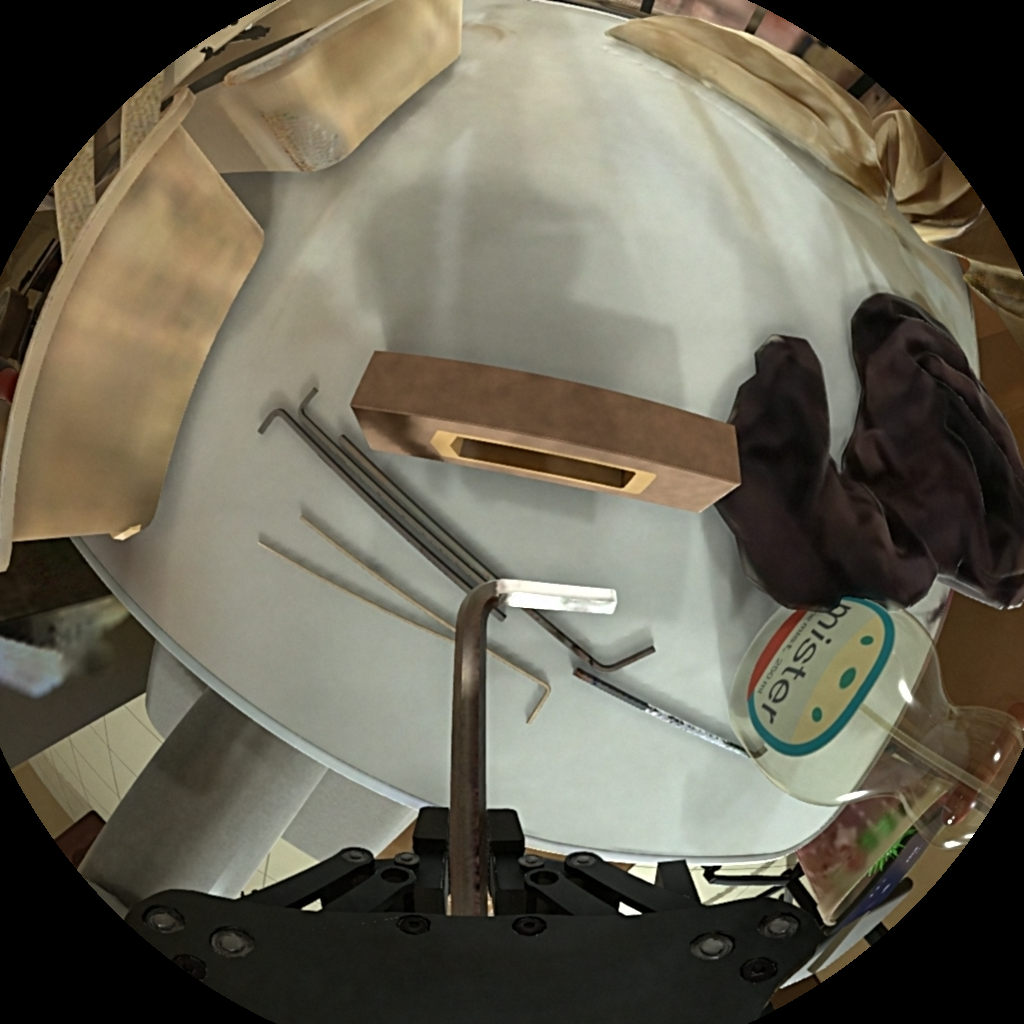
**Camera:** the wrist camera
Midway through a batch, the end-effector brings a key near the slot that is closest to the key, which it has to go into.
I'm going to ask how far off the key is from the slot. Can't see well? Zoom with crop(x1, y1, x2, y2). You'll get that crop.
crop(210, 360, 820, 970)
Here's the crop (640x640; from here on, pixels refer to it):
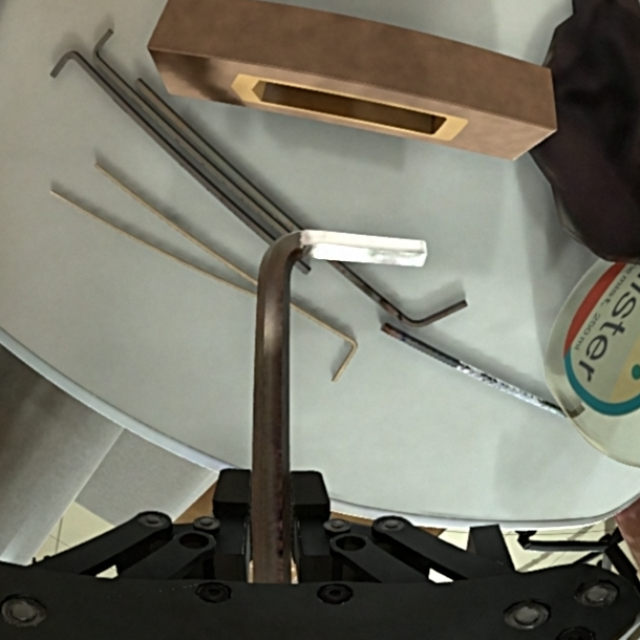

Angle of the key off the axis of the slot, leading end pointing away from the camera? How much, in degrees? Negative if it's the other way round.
19

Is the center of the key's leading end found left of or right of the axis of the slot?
right

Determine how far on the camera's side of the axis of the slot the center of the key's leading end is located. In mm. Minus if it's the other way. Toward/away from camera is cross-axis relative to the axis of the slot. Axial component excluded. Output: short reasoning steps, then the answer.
Leading end at [344, 232], slot at [347, 107]
Gap along the axis ≈ 29.5 mm
Pushed straight in, it lands at [358, 143]
Its miss has a component of 33.6 px away from the camera
Scale that way ≈ 1.45 px/mm
Offset = 33.6 / 1.45 = 23.2 mm
So: -23.2

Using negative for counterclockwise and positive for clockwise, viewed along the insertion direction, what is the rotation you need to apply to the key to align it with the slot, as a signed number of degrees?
-2°

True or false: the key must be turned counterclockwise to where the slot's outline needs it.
True

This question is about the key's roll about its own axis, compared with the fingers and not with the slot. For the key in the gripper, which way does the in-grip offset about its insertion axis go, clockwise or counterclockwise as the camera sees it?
clockwise

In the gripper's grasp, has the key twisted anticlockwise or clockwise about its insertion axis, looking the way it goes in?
Clockwise

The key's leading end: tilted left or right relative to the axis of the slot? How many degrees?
10 deg left

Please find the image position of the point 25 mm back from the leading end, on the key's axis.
[349, 311]

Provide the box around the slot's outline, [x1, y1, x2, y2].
[251, 82, 446, 134]

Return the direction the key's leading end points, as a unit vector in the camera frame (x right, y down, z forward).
[-0.02, -0.77, 0.63]

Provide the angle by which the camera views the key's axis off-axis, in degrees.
61

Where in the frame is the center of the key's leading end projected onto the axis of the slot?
[331, 212]

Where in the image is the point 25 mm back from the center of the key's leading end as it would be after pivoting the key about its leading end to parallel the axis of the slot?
[331, 314]
